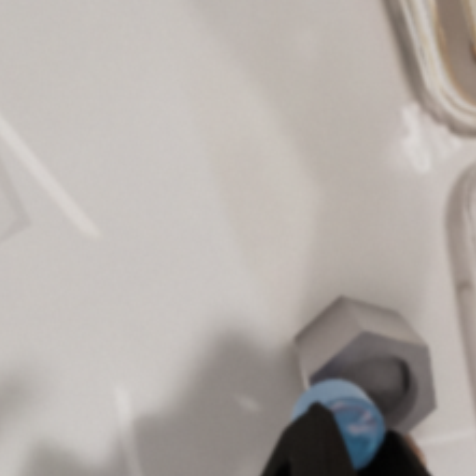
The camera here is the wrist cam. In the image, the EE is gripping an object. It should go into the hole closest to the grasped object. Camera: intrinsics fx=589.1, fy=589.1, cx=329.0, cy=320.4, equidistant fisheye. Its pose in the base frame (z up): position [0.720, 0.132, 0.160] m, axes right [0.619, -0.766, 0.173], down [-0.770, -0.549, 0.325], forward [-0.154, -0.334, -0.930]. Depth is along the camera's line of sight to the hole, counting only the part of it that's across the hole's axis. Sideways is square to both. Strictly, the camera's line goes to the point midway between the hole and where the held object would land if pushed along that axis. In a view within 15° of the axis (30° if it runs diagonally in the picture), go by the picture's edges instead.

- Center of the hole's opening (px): [375, 394]
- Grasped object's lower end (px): [330, 415]
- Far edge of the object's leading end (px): [345, 446]
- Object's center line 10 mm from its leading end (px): [341, 434]
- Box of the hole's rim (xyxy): [330, 353, 418, 433]
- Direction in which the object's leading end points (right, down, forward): [-0.25, -0.28, 0.93]
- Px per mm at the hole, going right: 3.9
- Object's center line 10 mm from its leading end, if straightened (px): [338, 436]
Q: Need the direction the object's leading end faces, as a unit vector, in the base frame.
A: [-0.08, 0.04, -1.00]
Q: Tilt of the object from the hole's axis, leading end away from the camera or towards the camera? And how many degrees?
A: 0°
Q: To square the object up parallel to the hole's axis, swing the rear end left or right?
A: Left
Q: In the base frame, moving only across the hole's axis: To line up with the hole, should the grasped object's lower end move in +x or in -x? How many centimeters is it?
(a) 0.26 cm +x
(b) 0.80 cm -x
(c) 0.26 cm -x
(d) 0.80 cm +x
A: d
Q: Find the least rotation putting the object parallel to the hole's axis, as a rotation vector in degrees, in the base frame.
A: [-2, -5, 0]
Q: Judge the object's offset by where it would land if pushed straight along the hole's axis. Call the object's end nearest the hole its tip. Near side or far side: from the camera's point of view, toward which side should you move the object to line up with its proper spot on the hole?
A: Far side
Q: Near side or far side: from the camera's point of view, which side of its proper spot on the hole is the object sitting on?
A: Near side
